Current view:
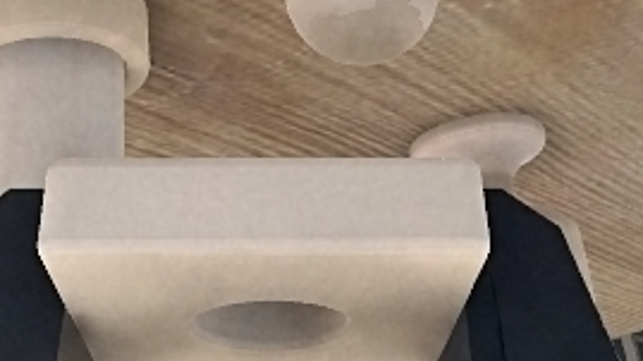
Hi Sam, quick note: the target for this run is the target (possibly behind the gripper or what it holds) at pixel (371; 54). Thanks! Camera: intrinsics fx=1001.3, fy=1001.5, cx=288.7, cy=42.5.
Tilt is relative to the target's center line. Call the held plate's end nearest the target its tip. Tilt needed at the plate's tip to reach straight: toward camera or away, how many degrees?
Toward, 5°
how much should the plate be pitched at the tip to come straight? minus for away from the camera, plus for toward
+5°
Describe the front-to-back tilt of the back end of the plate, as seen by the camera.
Leaning toward the camera
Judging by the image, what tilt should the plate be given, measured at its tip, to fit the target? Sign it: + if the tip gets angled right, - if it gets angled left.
-5°
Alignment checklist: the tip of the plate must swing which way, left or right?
left
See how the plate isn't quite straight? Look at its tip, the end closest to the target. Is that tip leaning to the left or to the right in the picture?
Right
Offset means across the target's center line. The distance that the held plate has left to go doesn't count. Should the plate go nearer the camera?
Yes
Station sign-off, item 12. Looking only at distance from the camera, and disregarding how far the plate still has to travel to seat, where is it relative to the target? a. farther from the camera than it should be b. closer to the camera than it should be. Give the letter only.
a
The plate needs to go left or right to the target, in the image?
Right
